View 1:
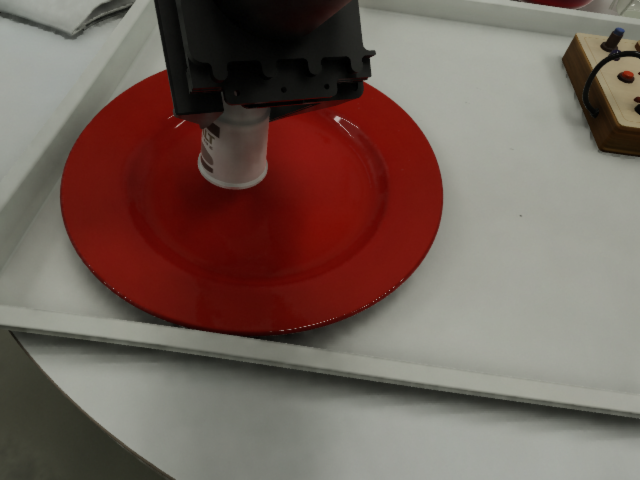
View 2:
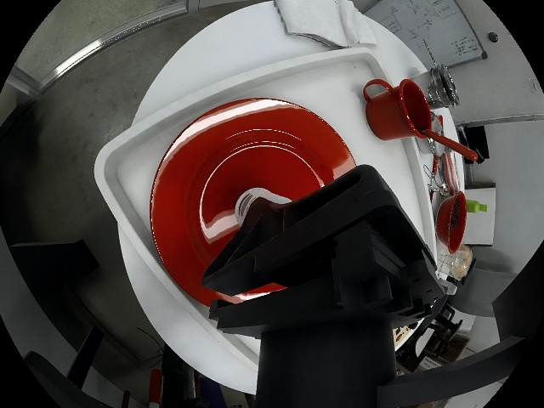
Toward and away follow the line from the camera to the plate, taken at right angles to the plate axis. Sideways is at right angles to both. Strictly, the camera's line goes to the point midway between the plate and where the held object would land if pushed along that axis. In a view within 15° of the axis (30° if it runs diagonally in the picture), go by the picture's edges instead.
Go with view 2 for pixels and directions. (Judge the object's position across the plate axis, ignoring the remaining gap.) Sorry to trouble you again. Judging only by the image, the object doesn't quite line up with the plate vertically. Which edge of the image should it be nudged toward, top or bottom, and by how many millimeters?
Bottom, 2.9 mm
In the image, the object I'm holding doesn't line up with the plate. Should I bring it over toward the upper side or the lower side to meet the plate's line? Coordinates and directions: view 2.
lower
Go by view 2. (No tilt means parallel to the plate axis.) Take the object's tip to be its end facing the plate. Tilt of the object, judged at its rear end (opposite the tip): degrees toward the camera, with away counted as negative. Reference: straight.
-7°
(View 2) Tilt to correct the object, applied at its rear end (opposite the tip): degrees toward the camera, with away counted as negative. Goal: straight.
7°
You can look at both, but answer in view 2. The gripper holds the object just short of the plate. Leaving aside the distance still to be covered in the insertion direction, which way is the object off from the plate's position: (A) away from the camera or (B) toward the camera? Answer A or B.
B
